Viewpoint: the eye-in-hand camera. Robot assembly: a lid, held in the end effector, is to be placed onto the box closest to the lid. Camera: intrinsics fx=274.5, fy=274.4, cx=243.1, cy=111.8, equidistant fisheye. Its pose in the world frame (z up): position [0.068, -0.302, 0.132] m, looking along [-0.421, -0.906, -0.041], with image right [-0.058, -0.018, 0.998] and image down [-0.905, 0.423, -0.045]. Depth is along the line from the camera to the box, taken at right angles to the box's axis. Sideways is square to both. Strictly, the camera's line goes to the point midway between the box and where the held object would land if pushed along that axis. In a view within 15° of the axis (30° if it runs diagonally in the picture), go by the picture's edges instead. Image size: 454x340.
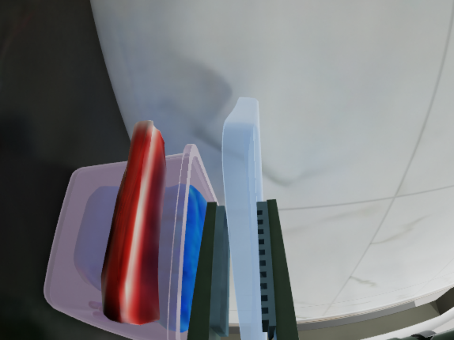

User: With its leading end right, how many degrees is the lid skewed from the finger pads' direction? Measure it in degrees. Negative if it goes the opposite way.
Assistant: -88
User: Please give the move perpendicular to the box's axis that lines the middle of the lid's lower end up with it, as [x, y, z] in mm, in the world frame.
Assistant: [-28.5, -0.7, 0.0]
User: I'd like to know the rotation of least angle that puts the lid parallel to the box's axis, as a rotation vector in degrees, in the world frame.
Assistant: [1, -1, 0]
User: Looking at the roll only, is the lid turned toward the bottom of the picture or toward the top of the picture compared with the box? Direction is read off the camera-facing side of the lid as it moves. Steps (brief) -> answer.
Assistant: Across its leading end, its midline runs from (234, 105) to (251, 326)
Matched to the box, that would run from (225, 191) to (251, 264)
So it's rolled about 41° toward the top of the picture
So: up
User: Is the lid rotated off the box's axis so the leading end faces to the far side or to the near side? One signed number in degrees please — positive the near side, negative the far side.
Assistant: -1
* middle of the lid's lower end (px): (244, 245)
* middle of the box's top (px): (213, 266)
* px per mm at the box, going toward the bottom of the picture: 1.2
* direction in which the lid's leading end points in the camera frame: [-1.00, 0.05, 0.06]
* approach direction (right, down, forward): [-1.00, 0.05, 0.04]
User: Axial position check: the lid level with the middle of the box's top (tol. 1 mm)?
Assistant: no
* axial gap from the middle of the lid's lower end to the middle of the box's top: 25.8 mm
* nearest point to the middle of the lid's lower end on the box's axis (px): (246, 266)
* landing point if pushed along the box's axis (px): (207, 245)
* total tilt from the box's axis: 1°
